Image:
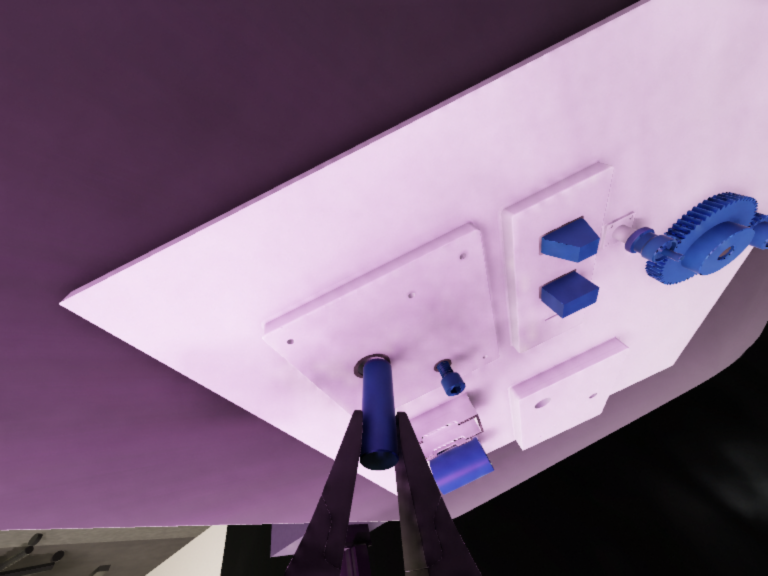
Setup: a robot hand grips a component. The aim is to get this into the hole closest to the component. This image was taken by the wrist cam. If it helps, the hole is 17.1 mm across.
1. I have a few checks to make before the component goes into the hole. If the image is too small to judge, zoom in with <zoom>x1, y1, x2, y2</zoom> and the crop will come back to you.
<zoom>290, 310, 460, 480</zoom>
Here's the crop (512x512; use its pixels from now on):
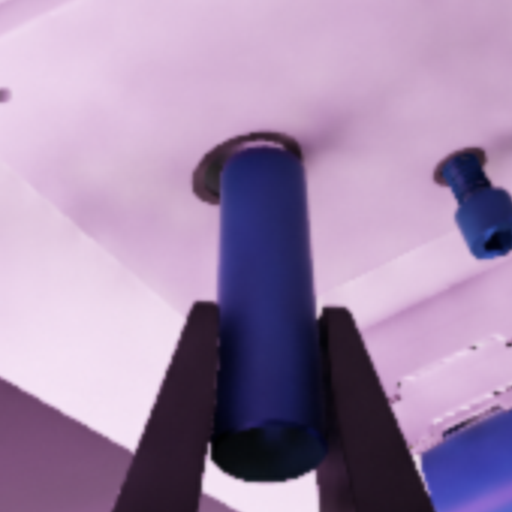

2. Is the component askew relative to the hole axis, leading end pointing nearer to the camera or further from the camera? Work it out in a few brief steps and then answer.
If it were straight, the component would be seen about 55° from end-on
It's seen about 48° from end-on
Its rear end leans 55 - 48 = 7° nearer to the camera, so its leading end points further from the camera
Final answer: further

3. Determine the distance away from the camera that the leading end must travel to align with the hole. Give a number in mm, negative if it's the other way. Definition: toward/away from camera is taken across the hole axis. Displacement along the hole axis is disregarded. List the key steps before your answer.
Leading end at [263, 174], hole at [247, 171]
Gap along the axis ≈ 2.6 mm
Pushed straight in, it lands at [260, 163]
Its miss has a component of 3.9 px nearer to the camera
Scale that way ≈ 3.16 px/mm
Offset = 3.9 / 3.16 = 1.2 mm
Final answer: 1.2
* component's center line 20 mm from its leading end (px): [265, 266]
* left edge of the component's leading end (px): [221, 181]
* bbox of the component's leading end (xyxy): [220, 143, 305, 203]
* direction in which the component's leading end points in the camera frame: [-0.04, -0.52, 0.86]
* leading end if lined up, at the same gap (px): [251, 182]
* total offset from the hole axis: 2.9 mm
